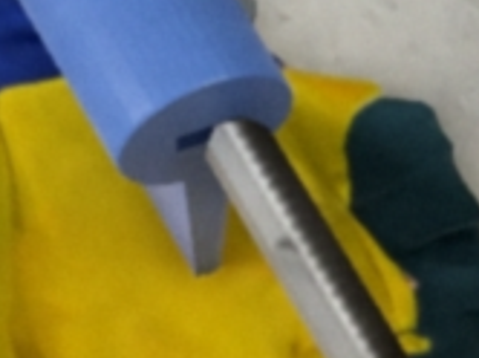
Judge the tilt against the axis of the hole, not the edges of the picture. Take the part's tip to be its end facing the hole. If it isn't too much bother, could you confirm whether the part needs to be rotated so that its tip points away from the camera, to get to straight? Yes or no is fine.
No
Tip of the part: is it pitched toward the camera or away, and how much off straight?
Away, 3°
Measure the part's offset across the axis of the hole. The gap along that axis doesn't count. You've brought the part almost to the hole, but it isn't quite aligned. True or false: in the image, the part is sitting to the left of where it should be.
False
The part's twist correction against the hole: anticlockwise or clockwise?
The twist correction is anticlockwise.
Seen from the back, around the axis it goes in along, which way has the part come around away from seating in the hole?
Clockwise
